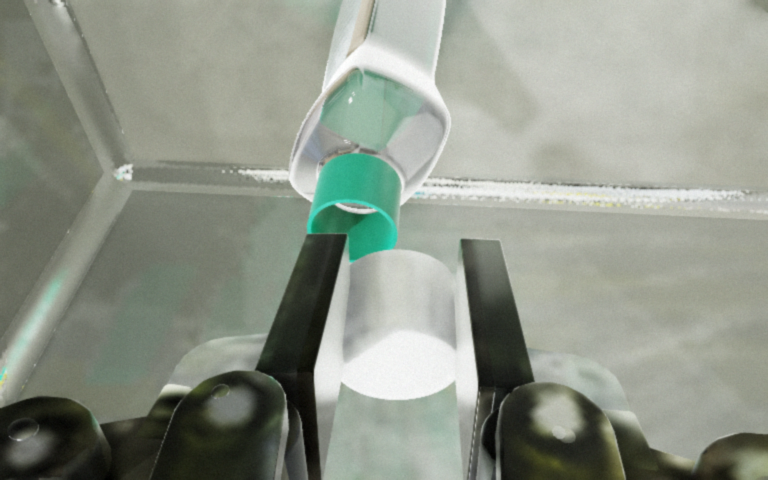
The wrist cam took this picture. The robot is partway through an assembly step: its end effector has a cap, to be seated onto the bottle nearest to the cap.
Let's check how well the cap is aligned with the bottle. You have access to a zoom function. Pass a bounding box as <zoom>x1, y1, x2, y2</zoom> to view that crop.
<zoom>240, 130, 530, 420</zoom>
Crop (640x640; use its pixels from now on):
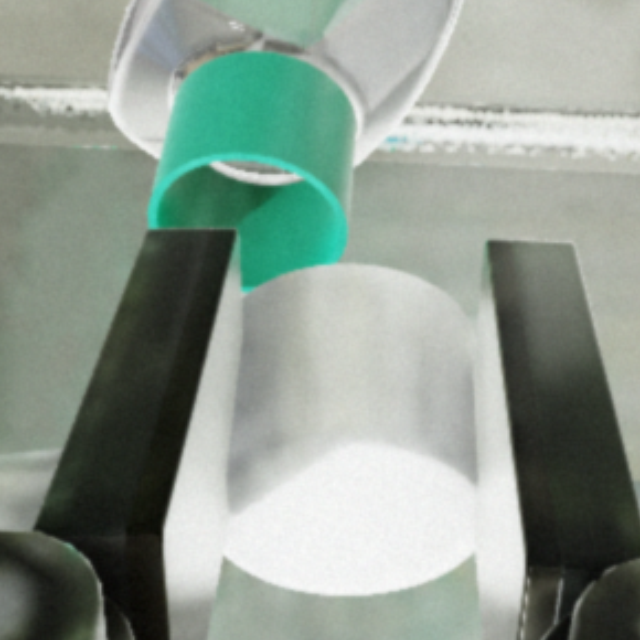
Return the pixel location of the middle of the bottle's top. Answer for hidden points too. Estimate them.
(247, 227)
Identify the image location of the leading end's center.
(345, 352)
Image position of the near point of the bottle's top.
(253, 153)
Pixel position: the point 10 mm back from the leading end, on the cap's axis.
(347, 443)
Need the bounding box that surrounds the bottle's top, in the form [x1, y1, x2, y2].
[148, 153, 347, 293]
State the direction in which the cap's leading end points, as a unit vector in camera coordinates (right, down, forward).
[0.00, -0.71, 0.70]
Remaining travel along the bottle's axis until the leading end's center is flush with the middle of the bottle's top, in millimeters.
16.5 mm
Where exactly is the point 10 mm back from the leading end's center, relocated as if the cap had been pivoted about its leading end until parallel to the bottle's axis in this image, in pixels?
(338, 445)
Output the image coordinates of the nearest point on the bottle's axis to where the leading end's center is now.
(226, 357)
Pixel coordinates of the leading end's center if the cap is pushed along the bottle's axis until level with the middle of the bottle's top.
(356, 220)
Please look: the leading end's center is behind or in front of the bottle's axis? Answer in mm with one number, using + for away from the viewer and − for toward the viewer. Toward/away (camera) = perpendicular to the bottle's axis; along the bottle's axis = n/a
-2.8
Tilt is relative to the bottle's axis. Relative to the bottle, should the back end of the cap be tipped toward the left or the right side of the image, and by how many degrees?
Toward the left side, 4 degrees
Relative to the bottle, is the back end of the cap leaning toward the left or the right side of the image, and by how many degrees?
Toward the right side, 4 degrees
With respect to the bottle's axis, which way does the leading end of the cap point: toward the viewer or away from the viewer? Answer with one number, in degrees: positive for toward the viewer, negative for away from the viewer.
-2
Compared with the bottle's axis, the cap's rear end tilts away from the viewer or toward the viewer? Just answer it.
toward
